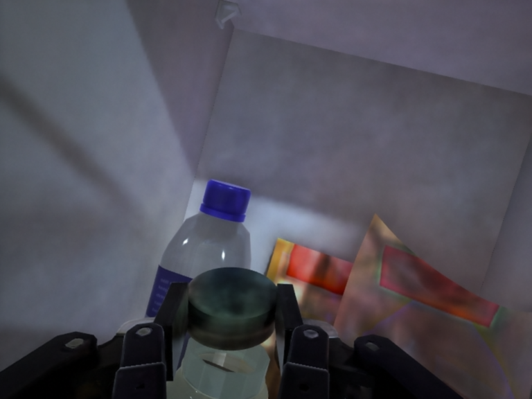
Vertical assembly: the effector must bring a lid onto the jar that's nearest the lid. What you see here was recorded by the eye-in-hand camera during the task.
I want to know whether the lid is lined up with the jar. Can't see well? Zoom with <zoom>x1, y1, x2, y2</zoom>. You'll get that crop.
<zoom>140, 239, 300, 399</zoom>
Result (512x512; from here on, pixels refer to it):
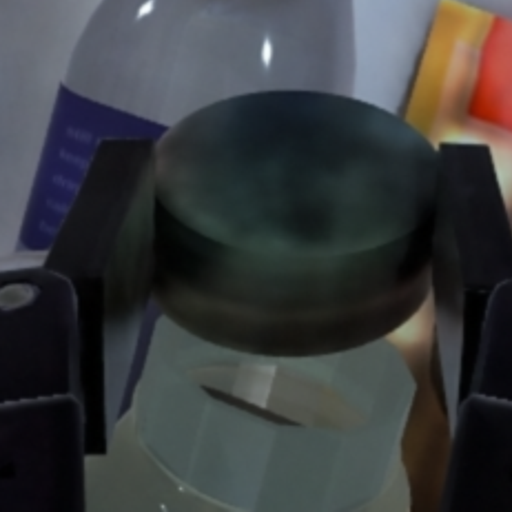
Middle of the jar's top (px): (287, 353)
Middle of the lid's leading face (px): (290, 253)
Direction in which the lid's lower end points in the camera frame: [-0.10, 0.95, 0.28]
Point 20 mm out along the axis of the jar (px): (322, 224)
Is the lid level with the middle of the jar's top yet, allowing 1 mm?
No
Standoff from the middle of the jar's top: 12.2 mm
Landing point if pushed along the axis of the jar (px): (269, 328)
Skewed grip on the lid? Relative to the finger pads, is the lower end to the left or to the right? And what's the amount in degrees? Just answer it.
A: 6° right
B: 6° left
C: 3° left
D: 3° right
C
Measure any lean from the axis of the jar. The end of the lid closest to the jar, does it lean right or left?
It leans right.
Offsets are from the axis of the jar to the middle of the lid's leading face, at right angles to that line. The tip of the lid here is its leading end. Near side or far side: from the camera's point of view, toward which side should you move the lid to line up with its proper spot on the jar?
Near side
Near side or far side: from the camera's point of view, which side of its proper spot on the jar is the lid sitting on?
Far side
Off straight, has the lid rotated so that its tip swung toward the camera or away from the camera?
Away from the camera
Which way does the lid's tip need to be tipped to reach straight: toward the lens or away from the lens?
Toward the lens, by 13°.
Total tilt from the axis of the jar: 15°
